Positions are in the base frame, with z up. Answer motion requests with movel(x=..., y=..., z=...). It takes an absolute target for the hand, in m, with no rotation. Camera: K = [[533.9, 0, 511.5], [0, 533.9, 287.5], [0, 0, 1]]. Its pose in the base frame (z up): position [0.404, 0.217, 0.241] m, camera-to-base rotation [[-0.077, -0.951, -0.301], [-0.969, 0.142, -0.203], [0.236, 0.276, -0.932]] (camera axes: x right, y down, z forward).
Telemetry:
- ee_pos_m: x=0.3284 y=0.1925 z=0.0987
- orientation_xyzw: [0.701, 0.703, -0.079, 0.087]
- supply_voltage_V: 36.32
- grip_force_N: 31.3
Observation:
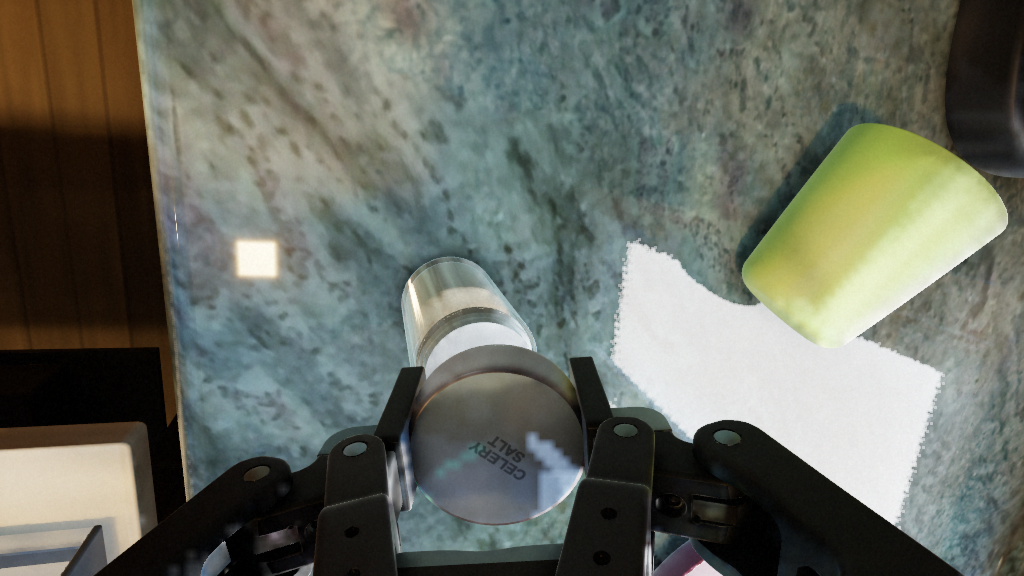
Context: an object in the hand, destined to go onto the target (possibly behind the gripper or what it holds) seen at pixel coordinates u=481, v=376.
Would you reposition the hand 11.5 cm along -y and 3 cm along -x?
movel(x=0.2984, y=0.0775, z=0.0987)
